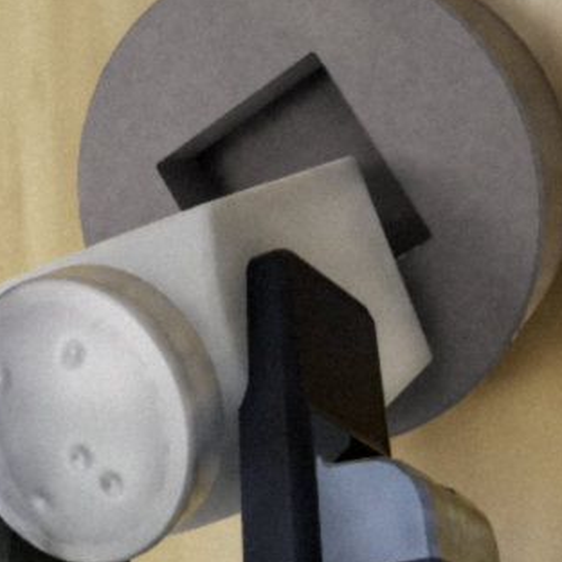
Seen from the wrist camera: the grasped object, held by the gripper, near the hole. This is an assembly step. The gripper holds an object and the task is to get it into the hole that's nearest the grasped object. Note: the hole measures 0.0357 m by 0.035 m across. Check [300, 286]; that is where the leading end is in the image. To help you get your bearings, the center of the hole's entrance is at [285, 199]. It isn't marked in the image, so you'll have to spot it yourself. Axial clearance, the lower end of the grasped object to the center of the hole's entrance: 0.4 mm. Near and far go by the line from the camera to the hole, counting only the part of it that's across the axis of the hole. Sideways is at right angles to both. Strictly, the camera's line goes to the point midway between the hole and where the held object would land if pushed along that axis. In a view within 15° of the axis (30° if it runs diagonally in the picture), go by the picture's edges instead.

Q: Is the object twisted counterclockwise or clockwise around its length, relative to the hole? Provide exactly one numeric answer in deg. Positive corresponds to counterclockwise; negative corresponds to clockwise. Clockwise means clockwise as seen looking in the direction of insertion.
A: -12

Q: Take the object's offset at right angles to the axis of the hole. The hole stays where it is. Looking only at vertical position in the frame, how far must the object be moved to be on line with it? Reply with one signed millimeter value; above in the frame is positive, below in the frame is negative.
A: +13.6 mm

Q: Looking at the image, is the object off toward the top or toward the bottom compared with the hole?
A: It's off toward the bottom of the image.

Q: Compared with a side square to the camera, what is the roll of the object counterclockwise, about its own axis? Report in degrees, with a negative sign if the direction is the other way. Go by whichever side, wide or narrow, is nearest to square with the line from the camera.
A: -10

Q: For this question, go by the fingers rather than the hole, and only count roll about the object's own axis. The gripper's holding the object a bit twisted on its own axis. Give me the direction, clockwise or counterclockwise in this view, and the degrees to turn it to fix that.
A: Counterclockwise, 2°

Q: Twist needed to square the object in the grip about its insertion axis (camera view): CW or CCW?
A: CCW

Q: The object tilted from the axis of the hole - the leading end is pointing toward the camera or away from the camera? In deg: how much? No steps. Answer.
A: Toward, 1 degree

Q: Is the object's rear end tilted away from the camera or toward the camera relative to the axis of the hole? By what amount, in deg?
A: Away, 1 degree

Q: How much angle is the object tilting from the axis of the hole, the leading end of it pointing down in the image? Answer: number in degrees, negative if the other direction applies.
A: 0

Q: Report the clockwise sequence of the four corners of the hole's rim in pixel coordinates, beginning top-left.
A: [154, 165], [313, 49], [434, 237], [258, 343]

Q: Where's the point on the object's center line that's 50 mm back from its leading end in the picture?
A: [140, 379]

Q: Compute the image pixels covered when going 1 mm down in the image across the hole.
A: 6.2

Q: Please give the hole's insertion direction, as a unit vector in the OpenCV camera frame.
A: [0.43, -0.04, 0.90]

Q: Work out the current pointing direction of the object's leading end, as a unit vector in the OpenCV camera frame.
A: [0.45, -0.05, 0.89]

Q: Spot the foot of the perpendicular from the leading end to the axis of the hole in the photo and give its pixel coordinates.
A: [284, 199]

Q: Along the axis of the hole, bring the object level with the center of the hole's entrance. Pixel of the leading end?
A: [301, 285]

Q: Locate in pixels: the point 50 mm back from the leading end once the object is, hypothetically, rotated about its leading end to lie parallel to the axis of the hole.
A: [148, 376]
